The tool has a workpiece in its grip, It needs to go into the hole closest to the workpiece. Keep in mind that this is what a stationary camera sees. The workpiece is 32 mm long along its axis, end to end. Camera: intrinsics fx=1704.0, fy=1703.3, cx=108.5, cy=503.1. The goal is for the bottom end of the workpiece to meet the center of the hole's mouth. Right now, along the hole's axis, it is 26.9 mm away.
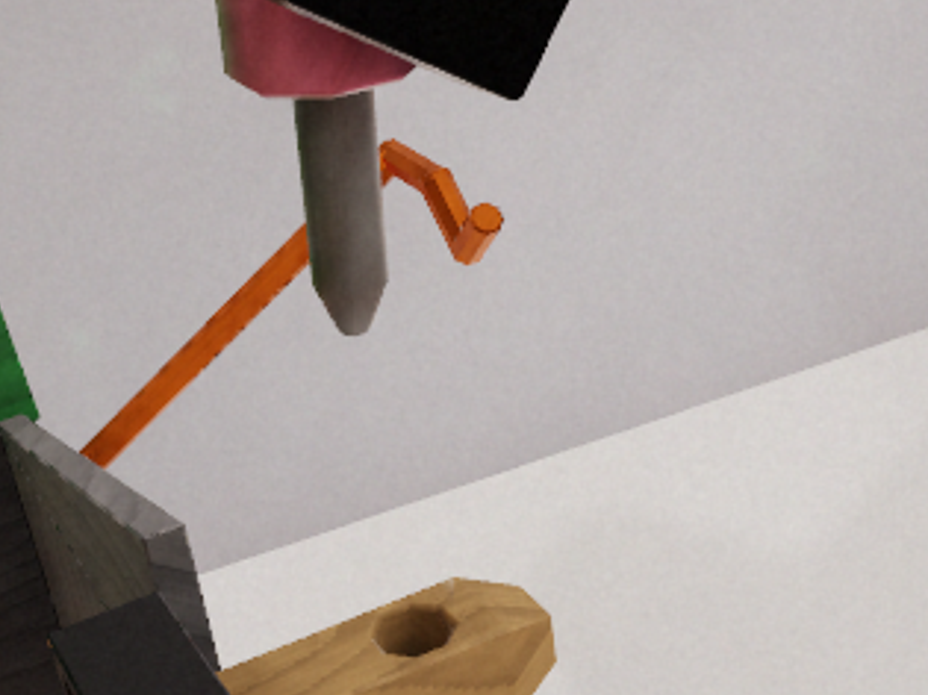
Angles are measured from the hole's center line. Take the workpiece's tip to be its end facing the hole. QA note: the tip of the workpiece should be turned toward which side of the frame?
Right
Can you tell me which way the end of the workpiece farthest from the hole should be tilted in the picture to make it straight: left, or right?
Left
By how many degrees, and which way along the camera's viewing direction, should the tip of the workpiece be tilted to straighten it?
3.6° away from the camera
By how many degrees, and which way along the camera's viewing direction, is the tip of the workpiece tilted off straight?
3.6° toward the camera
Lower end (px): [355, 332]
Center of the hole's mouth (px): [412, 629]
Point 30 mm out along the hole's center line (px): [354, 296]
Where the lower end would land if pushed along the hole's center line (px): [406, 626]
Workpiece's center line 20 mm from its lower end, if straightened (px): [308, 66]
